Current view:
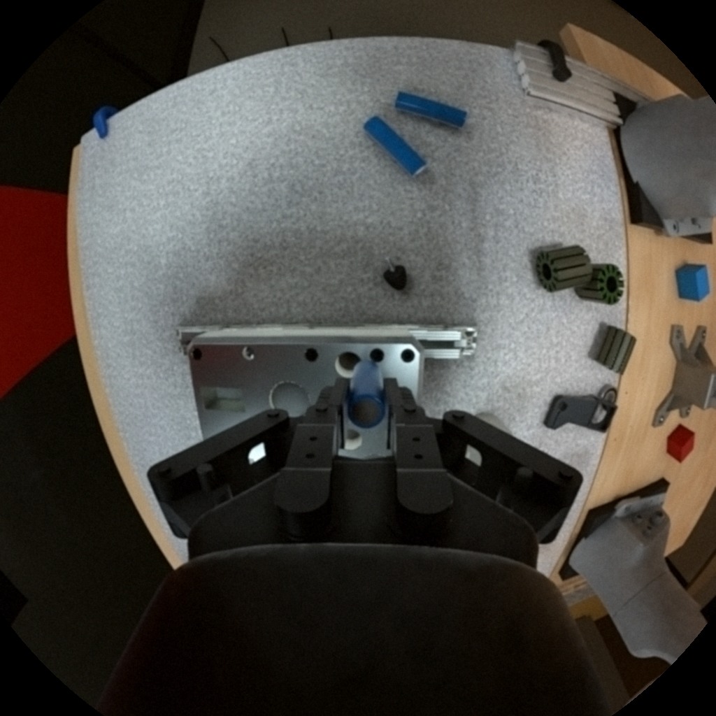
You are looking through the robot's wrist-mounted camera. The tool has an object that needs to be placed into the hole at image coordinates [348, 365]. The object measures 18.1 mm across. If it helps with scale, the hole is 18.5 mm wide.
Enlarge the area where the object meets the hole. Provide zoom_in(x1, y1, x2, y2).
zoom_in(320, 330, 420, 430)
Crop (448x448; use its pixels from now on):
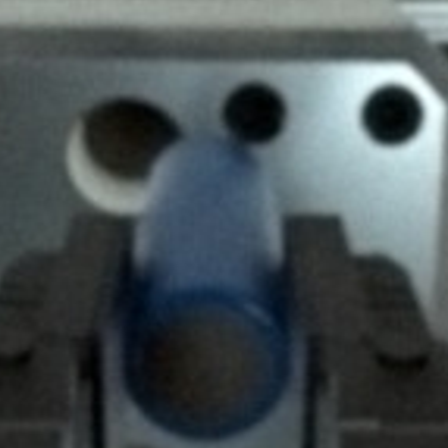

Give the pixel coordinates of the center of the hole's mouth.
(126, 157)

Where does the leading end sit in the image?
(209, 191)

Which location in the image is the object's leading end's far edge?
(202, 248)

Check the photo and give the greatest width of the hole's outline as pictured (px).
120 px

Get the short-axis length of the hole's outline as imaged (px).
115 px

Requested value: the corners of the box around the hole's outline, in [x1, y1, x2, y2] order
[68, 98, 186, 213]

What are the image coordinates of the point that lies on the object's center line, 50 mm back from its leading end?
(206, 319)

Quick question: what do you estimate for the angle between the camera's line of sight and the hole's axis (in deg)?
16.7°

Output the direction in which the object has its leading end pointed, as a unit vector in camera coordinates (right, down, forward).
[0.04, -0.24, 0.97]

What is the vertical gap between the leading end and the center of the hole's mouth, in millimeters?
7.9 mm

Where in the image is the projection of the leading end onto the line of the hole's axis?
(123, 171)

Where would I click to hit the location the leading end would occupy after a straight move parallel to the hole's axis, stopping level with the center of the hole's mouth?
(210, 175)

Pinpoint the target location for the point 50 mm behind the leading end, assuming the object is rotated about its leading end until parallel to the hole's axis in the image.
(207, 325)

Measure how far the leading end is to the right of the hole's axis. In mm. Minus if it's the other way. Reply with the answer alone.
13.1

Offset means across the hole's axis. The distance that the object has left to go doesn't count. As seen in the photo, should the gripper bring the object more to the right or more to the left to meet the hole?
It should bring it more to the left.

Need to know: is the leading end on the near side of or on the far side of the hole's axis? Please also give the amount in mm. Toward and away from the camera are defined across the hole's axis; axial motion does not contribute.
far side, 1.4 mm

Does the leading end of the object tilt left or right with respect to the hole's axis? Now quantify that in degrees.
right, 0.2°

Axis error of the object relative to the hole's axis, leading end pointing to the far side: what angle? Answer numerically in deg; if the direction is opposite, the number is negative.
0.8
